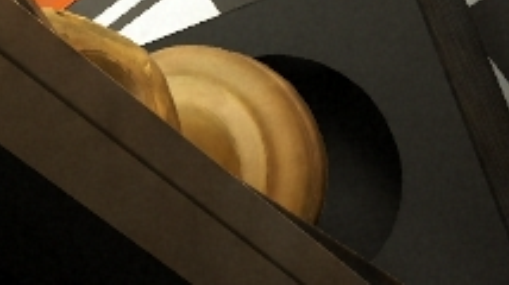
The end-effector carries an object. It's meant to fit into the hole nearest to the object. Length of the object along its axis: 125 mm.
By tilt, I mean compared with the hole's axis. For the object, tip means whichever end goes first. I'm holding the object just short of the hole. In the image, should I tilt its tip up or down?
Up
